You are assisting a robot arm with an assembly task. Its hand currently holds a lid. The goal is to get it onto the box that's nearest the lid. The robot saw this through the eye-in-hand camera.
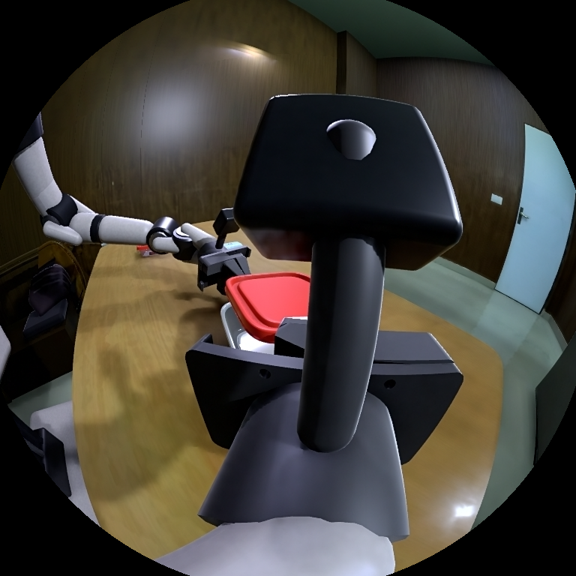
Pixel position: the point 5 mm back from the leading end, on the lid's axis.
(286, 294)

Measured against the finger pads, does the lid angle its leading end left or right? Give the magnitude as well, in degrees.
Can't tell exactly from this view: probably between 21.0° left and 7.0° right. A closer look or another angle would help.

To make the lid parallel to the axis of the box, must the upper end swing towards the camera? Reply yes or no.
yes

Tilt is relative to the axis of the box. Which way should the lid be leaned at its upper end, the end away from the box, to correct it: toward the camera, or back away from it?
Toward the camera

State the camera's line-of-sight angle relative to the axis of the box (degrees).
49.9°

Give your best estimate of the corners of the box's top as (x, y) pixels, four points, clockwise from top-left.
(216, 302), (291, 289), (351, 353), (246, 391)

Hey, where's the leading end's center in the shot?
(286, 299)

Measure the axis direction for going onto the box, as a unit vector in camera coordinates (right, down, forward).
[-0.06, 0.87, 0.49]

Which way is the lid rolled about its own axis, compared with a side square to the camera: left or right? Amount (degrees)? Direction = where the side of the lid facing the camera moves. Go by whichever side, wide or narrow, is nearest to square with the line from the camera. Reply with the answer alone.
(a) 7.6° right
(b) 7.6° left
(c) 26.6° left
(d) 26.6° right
d

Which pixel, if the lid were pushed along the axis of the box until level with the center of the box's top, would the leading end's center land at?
(284, 327)

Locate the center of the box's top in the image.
(275, 326)

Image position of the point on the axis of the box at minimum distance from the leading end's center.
(276, 298)

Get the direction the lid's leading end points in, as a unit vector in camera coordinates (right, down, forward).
[-0.05, 0.94, 0.33]

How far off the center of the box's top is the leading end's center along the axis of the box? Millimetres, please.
40 mm

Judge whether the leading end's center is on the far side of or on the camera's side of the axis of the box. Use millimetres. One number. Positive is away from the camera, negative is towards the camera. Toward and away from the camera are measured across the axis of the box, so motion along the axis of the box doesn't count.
0

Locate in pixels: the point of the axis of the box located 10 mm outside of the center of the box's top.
(275, 320)
